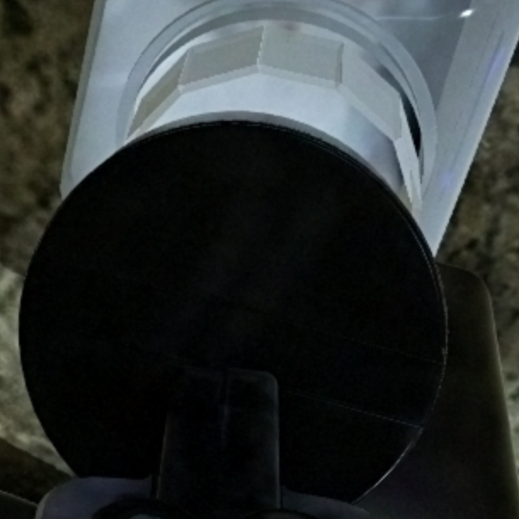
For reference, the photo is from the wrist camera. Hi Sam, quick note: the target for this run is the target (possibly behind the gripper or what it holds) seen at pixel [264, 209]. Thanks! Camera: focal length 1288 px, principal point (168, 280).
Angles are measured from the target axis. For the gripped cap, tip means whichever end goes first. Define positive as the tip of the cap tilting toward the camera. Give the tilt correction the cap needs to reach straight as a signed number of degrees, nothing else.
20
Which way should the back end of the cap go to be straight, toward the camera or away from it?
Away from the camera, by 20°.
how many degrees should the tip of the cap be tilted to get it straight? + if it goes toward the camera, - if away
+20°
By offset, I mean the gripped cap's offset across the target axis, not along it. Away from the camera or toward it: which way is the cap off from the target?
away
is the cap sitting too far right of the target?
no
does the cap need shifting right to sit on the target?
yes
